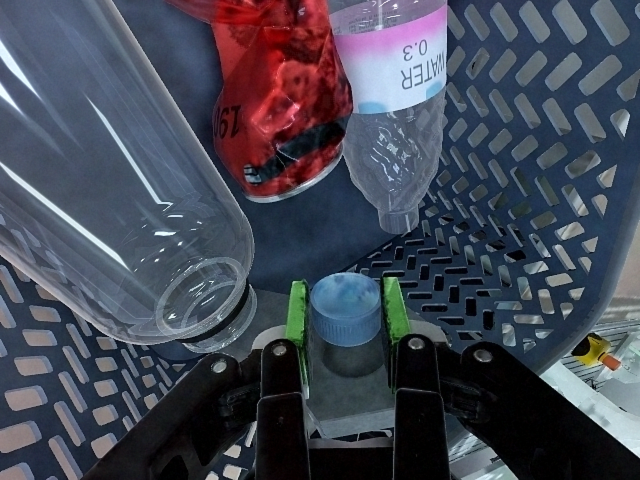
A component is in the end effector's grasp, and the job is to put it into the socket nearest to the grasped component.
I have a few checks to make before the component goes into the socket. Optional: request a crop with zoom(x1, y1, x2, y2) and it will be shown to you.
zoom(300, 250, 460, 410)
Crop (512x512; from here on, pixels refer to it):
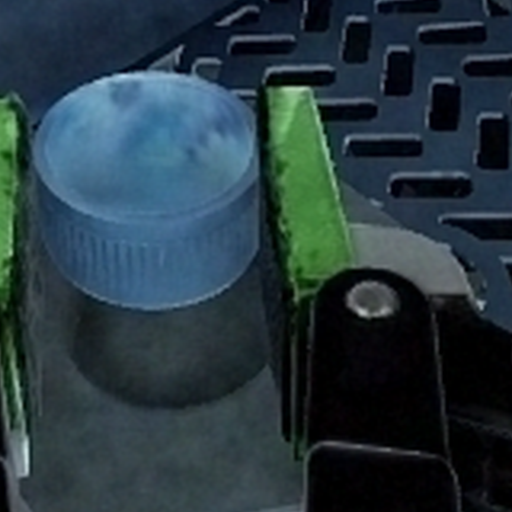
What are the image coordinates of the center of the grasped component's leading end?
x=152, y=231
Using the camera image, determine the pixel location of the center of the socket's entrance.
x=173, y=301
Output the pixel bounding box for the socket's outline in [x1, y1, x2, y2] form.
[60, 209, 291, 409]
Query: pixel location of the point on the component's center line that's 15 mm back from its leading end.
x=149, y=149
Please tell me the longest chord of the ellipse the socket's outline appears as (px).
234 px
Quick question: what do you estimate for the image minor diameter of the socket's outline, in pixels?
197 px
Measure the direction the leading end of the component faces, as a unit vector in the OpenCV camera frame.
[0.07, 0.84, 0.54]
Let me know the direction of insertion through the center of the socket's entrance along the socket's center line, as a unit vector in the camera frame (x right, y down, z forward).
[0.22, 0.76, 0.61]
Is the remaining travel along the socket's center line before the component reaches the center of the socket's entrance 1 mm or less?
No
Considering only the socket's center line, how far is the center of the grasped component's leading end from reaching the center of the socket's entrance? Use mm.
20 mm
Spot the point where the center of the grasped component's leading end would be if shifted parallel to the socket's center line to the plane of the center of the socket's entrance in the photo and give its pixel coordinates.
x=175, y=315
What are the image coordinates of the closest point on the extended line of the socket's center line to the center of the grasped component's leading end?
x=150, y=218
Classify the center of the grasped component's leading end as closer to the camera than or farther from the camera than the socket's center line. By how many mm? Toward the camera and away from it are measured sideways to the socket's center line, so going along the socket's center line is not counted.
Closer, 2 mm
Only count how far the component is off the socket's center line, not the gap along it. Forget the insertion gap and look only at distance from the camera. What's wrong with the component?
Too close to the camera.
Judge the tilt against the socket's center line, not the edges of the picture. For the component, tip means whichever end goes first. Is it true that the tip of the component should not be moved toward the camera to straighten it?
Yes
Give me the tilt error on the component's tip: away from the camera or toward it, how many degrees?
Toward the camera, 5°
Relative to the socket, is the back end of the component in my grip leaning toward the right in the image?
Yes
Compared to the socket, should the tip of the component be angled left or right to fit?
Right.
